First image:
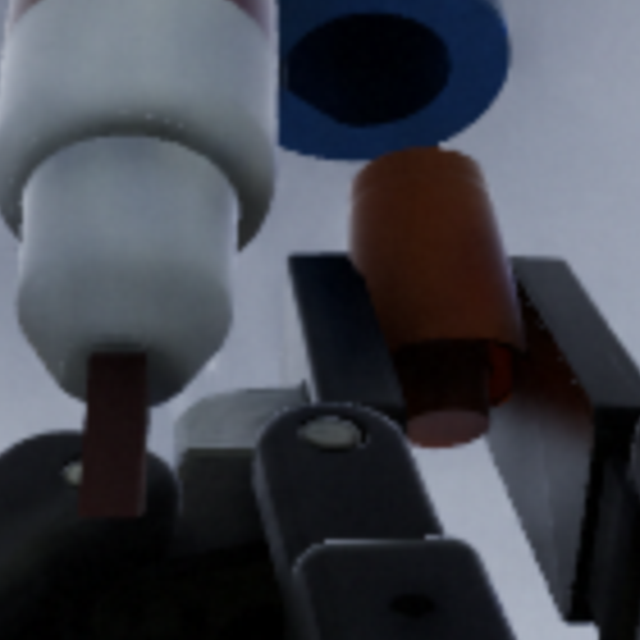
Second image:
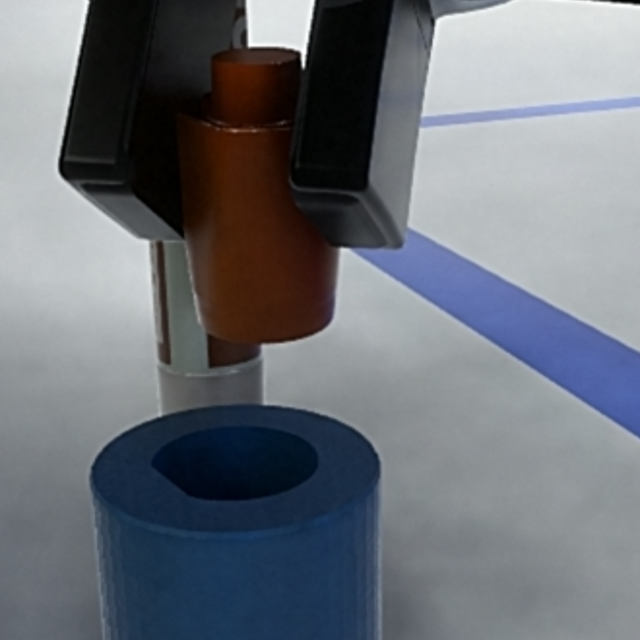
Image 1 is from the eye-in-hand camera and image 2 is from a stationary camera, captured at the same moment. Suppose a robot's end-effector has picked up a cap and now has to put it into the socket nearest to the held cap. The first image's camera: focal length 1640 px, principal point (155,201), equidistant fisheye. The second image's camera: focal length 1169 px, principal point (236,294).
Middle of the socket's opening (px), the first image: (367,71)
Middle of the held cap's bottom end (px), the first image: (417,186)
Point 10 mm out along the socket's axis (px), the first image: (374,139)
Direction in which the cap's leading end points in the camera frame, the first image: [-0.01, -0.84, 0.54]
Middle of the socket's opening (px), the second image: (234,460)
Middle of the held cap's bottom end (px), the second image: (266,316)
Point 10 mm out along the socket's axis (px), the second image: (231,378)
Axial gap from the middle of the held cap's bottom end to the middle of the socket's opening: 17.2 mm
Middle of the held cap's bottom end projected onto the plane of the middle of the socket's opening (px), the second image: (271,460)
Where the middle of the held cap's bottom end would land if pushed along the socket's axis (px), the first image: (403,65)
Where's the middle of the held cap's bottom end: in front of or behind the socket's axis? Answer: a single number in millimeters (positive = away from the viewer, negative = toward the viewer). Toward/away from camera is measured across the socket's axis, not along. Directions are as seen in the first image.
-0.3
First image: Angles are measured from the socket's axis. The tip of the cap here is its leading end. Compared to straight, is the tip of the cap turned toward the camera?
Yes
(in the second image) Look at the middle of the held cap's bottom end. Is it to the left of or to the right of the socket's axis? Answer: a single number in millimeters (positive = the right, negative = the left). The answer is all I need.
4.1
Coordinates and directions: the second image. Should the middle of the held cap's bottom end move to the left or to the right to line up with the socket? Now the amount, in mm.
Left, 4.1 mm
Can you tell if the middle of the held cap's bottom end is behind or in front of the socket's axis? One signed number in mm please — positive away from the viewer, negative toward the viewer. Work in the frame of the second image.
-0.2
